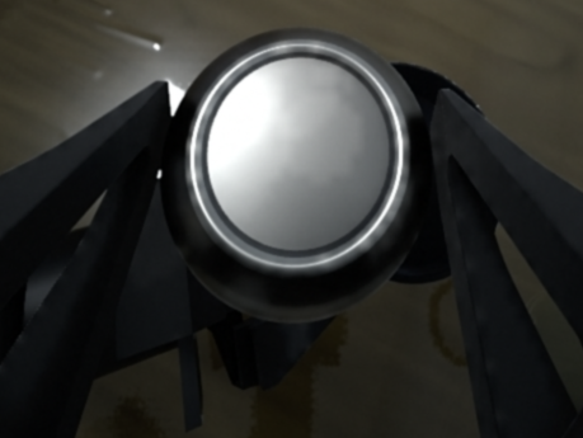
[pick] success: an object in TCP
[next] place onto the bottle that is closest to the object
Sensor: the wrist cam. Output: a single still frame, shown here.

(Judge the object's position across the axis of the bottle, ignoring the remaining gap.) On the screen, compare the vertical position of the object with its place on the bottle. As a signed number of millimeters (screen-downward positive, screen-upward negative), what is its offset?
+4 mm

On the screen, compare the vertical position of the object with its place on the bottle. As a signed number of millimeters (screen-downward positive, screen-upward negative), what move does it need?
-4 mm

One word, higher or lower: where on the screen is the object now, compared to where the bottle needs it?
lower

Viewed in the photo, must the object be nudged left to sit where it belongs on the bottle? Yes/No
No

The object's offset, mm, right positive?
-31 mm

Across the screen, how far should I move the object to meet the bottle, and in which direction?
31 mm to the right
